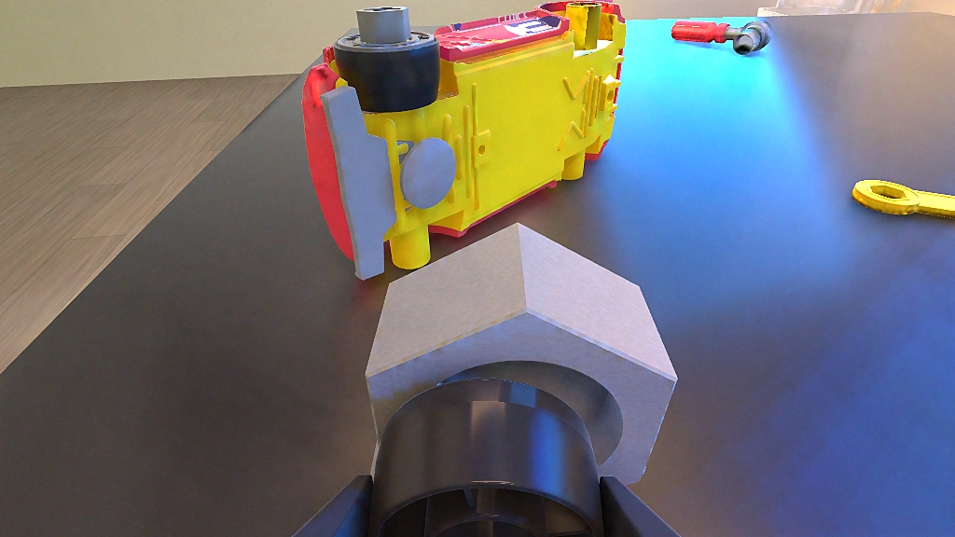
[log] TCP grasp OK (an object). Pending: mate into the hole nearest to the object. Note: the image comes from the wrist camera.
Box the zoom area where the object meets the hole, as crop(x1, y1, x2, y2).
crop(260, 97, 700, 537)
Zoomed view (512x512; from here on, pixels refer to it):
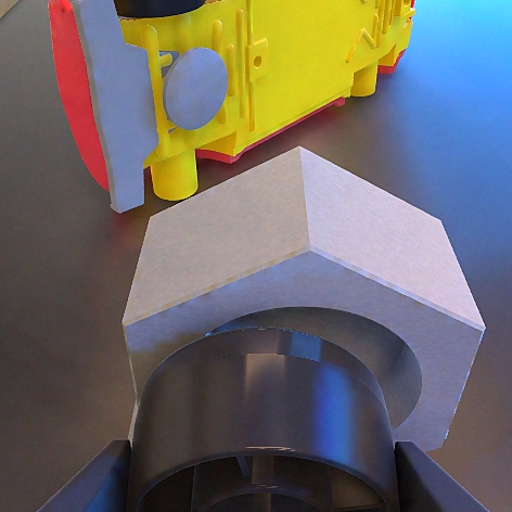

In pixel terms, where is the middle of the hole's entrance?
(298, 392)

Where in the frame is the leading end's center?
(262, 411)

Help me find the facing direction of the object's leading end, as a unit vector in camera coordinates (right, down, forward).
[0.01, -0.53, 0.85]

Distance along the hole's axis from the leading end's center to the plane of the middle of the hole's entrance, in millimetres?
4.2 mm

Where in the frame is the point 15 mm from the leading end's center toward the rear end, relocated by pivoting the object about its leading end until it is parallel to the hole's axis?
(262, 488)

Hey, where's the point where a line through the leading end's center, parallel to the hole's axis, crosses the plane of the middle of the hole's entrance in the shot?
(262, 392)

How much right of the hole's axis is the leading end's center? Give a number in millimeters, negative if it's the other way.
-7.2

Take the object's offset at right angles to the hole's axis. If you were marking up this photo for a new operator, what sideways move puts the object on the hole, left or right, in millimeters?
Right, 7.2 mm

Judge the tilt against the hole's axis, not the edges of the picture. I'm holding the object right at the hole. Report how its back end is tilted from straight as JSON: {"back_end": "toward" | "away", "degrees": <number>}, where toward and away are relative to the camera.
{"back_end": "toward", "degrees": 3}

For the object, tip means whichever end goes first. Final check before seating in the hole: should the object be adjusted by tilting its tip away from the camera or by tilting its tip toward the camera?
It should be adjusted by tilting its tip 3° toward the camera.

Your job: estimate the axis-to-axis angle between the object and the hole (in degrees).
3 degrees
